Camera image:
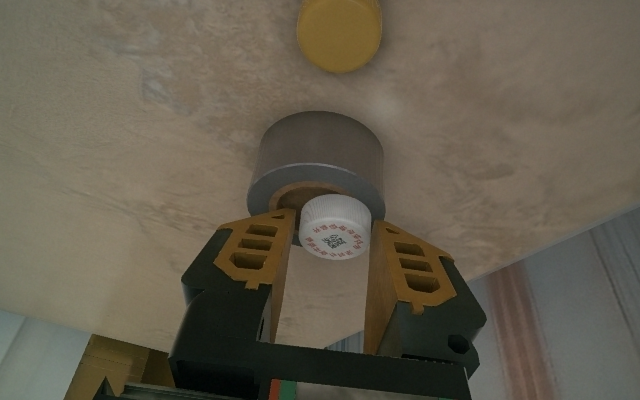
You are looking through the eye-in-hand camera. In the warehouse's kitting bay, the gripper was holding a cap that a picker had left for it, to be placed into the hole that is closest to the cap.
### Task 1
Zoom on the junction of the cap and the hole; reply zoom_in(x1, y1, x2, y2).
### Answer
zoom_in(210, 110, 430, 330)
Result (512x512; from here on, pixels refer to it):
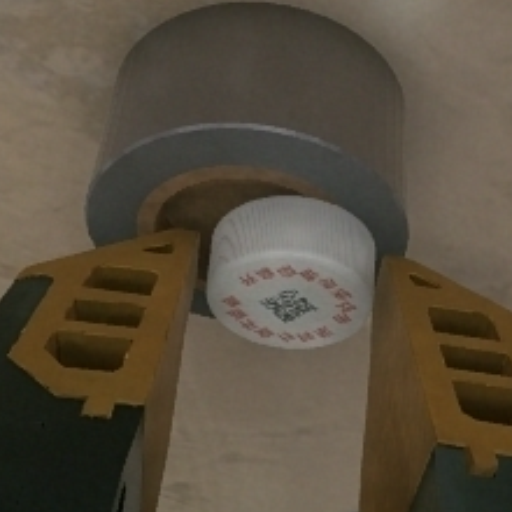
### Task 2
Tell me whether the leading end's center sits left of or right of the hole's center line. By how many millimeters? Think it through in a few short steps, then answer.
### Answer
Leading end at (293, 249), hole at (245, 238)
Gap along the axis ≈ 0.5 mm
Pushed straight in, it lands at (293, 246)
Its miss has a component of 48.8 px right
Scale that way ≈ 5.36 px/mm
Offset = 48.8 / 5.36 = 9.1 mm
=> 9.1 mm right
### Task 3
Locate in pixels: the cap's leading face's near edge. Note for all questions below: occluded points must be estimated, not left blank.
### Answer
(299, 195)
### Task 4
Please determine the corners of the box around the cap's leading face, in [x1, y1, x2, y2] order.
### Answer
[212, 195, 375, 296]
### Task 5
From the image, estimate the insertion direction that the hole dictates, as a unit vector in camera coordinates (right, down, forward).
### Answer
[0.08, -0.78, 0.62]
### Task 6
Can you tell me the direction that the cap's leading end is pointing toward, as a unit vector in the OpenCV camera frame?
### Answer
[0.09, -0.76, 0.65]
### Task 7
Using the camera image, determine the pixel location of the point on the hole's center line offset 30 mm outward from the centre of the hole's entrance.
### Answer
(229, 381)
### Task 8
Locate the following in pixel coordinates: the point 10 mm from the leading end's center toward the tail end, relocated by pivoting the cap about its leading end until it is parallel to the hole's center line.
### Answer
(290, 293)
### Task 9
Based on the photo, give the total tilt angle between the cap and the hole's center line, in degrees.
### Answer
2
